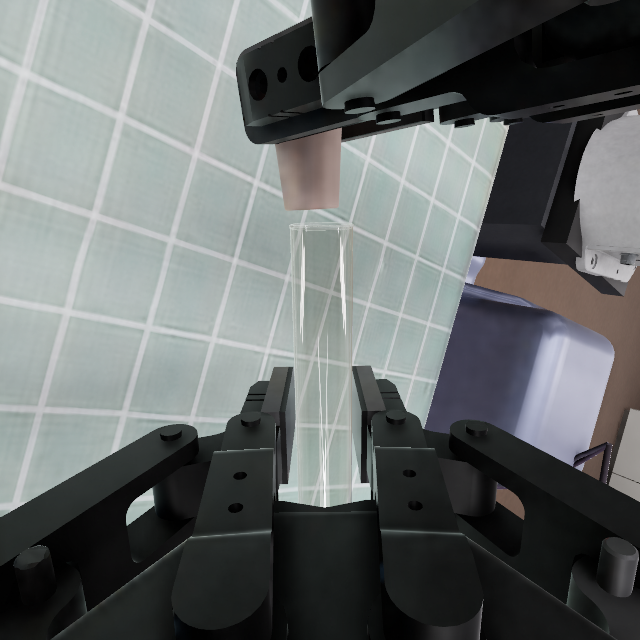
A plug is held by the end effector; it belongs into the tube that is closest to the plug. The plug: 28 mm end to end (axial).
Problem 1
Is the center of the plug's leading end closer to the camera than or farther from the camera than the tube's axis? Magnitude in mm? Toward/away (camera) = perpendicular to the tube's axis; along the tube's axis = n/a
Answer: Can't tell exactly from this view: somewhere between 22.0 mm closer and 2.0 mm farther. I'd look again from closer, or from another side.

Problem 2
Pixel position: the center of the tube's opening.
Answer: (321, 224)

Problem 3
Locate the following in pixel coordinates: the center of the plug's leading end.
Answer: (311, 209)

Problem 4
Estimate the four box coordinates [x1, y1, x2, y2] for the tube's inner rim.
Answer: [293, 222, 349, 225]

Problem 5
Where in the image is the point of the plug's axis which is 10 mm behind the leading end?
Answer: (309, 172)

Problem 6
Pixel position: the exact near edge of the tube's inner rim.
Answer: (321, 225)

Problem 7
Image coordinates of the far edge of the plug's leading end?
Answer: (312, 209)

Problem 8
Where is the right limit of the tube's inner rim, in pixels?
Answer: (349, 223)

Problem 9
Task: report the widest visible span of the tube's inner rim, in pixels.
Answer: 56

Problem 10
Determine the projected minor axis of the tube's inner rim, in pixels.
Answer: 3

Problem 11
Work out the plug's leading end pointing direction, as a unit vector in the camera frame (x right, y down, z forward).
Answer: [0.06, 0.97, 0.23]

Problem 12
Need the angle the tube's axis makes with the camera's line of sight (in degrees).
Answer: 87.1

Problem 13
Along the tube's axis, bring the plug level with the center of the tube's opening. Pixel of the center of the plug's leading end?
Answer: (312, 225)
